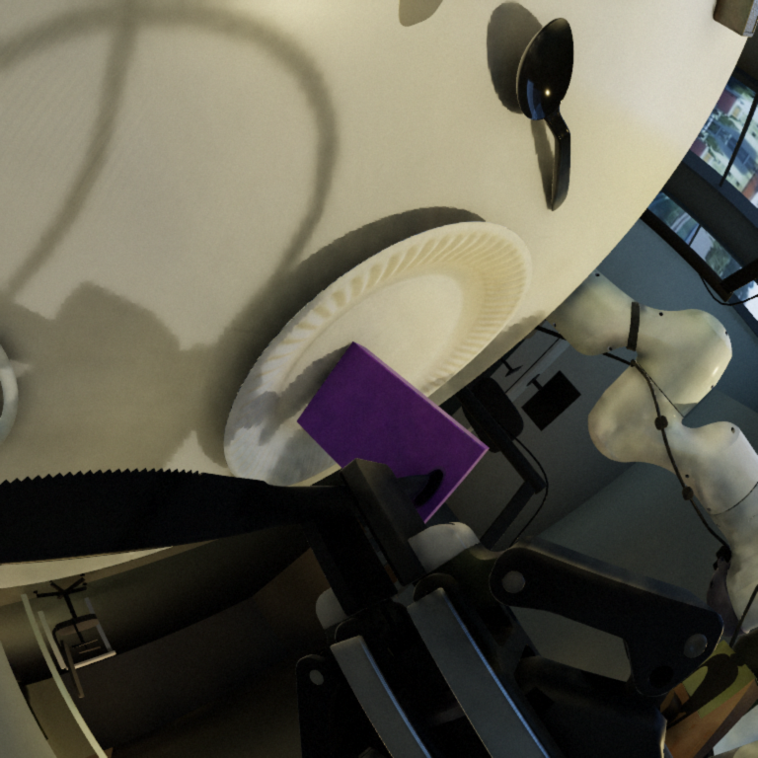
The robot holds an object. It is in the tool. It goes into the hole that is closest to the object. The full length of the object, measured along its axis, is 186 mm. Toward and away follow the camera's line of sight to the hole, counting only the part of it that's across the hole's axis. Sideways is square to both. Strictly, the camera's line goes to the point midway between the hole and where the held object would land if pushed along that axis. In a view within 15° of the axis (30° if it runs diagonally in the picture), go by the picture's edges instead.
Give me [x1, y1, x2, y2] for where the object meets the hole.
[380, 440, 480, 540]
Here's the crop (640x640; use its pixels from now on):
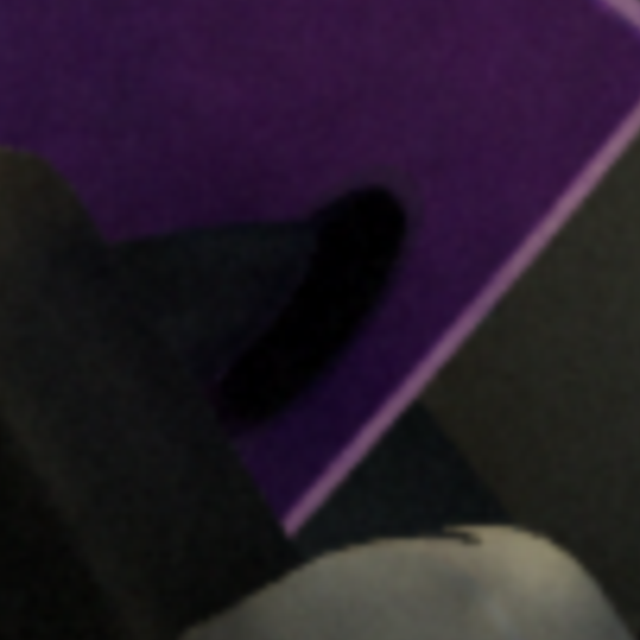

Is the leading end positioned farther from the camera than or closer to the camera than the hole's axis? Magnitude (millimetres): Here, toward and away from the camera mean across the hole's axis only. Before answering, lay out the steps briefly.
Leading end at (258, 318), hole at (286, 321)
Gap along the axis ≈ 0.9 mm
Pushed straight in, it lands at (262, 316)
Its miss has a component of 19.9 px farther from the camera
Scale that way ≈ 12.85 px/mm
Offset = 19.9 / 12.85 = 1.5 mm
=> farther, 1.5 mm

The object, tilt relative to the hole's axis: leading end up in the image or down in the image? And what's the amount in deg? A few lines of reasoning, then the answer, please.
Leading end at (258, 318)
10 mm back along its center line: (214, 327)
If it were straight, that would be at (215, 337)
The difference has a component of 9.6 px up in the image
At about 14.13 px/mm, that's 9.6 / 14.13 = 0.7 mm
Its tail end leans asin(0.7 / 10) = 4° that way, so its leading end points down in the image
=> down, 4°

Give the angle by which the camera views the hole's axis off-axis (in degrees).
19°

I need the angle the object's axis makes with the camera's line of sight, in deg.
18°

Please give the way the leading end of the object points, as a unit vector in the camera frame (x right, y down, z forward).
[0.41, 0.21, 0.89]

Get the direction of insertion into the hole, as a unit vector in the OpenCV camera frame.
[0.40, 0.14, 0.91]

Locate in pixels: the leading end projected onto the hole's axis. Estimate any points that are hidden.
(282, 323)

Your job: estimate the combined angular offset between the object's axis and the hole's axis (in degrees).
4°
